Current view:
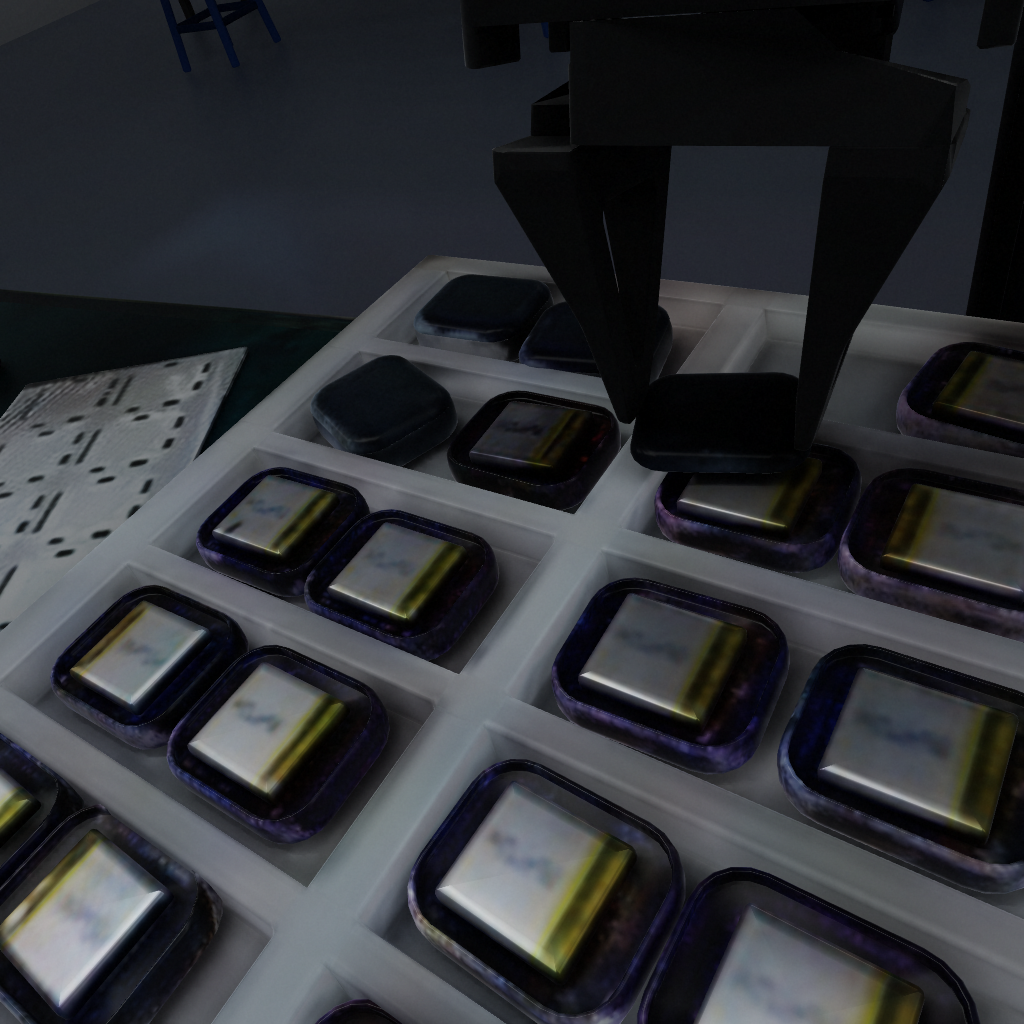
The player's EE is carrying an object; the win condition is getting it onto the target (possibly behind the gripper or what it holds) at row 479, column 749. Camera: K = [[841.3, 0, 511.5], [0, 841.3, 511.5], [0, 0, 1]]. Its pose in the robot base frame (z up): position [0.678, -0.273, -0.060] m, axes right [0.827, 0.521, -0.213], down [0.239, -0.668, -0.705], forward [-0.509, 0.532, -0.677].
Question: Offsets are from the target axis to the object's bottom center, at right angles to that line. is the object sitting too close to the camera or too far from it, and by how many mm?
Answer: too far from the camera, 17.9 mm

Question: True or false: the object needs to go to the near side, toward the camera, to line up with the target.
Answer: True

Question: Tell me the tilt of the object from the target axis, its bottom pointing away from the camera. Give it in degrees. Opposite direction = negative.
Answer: +2

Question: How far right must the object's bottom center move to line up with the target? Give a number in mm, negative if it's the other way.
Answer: +6.6

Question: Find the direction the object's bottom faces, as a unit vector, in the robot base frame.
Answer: [-0.02, 0.03, -1.00]

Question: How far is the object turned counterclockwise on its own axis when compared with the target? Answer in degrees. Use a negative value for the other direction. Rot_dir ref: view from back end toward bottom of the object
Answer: +18

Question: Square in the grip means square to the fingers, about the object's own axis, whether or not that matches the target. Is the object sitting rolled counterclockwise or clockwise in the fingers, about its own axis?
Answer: Counterclockwise

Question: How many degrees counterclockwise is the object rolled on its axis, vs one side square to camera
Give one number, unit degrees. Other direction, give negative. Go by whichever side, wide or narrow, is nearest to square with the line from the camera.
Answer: -6

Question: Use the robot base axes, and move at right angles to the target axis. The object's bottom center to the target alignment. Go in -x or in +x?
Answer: +x

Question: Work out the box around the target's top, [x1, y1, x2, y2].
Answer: [674, 435, 824, 528]

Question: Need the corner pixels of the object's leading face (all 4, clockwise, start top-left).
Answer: [644, 379], [812, 376], [811, 474], [624, 471]

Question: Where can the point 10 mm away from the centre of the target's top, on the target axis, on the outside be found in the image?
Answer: [748, 449]

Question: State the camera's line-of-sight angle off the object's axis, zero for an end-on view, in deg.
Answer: 49 degrees

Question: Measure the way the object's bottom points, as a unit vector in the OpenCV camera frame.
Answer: [0.21, 0.68, 0.70]

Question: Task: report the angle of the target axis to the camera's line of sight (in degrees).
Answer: 47 degrees

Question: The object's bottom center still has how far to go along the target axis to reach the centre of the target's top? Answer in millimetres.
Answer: 4.5 mm

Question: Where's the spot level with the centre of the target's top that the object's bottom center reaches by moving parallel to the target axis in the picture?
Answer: [721, 435]
